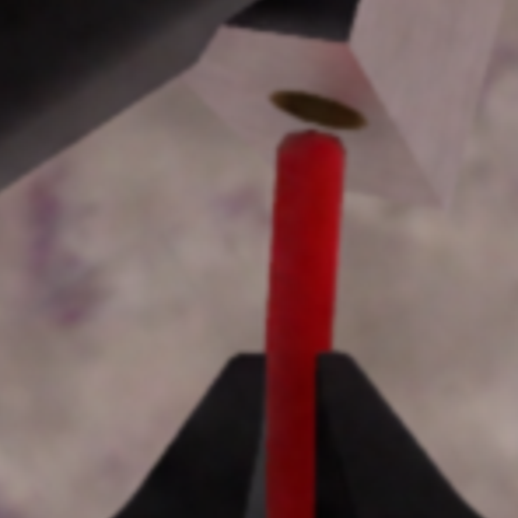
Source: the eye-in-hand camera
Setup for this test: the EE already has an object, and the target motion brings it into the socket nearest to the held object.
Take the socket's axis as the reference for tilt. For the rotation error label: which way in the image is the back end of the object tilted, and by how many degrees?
Right, 12.1°

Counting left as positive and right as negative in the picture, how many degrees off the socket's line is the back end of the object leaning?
-12.1°

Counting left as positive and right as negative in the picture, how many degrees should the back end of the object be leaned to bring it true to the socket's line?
12.1°

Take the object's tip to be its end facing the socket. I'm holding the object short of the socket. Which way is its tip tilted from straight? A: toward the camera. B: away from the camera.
A

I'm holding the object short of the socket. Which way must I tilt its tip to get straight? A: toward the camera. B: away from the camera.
B

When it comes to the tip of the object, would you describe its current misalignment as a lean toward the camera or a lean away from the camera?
Toward

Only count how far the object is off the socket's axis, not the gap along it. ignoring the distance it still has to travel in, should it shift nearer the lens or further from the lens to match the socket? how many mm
further from the lens, 2.9 mm

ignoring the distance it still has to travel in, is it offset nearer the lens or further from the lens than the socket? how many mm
nearer the lens, 2.9 mm
